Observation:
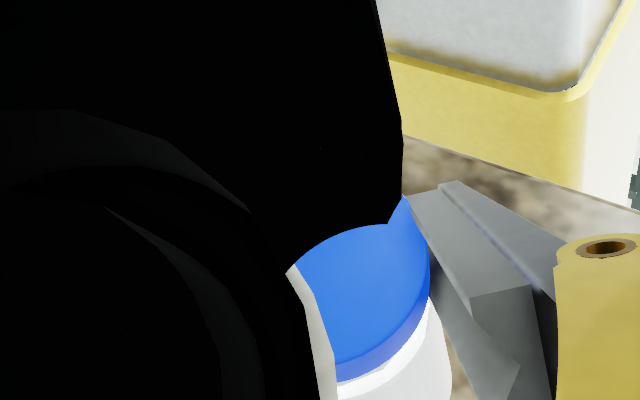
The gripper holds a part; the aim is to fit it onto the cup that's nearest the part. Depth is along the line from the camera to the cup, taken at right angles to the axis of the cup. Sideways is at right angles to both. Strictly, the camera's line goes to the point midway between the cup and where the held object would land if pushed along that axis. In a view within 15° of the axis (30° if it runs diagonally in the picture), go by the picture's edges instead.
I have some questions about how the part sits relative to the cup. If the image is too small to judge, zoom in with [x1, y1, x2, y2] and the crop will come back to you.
[170, 100, 470, 400]
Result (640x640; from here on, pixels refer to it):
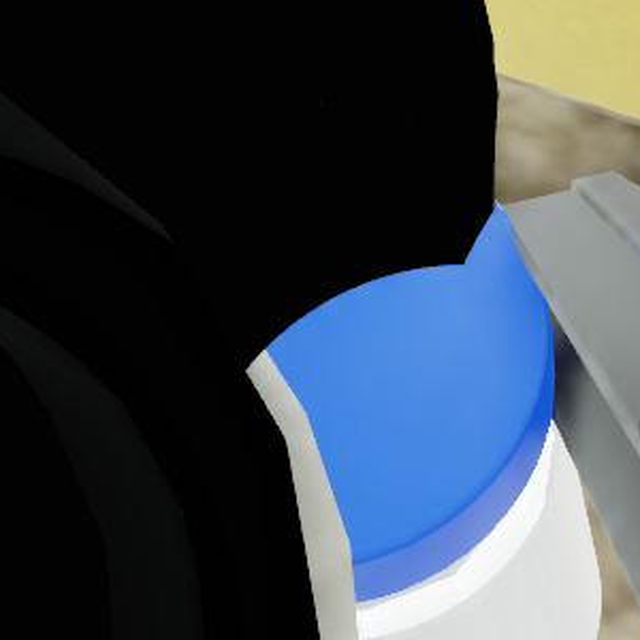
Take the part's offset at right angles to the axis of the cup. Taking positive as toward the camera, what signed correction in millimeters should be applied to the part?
+1.7 mm
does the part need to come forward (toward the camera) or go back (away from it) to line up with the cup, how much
forward, 1.7 mm
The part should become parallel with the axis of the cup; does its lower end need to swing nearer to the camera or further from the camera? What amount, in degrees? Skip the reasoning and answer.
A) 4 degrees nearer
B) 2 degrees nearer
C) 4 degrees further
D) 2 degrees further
A
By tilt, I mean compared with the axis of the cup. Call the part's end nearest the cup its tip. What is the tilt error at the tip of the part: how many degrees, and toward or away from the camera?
4° away from the camera
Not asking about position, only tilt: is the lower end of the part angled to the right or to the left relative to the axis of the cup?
left
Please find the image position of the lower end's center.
x=322, y=379
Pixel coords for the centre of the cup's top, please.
x=354, y=436
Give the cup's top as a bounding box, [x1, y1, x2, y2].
[177, 273, 540, 620]
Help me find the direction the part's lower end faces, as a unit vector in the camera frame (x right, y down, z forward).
[0.16, 0.52, 0.84]
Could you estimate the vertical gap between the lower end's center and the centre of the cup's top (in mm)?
10.4 mm
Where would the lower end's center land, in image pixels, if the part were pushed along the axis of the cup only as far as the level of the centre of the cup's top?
x=348, y=423
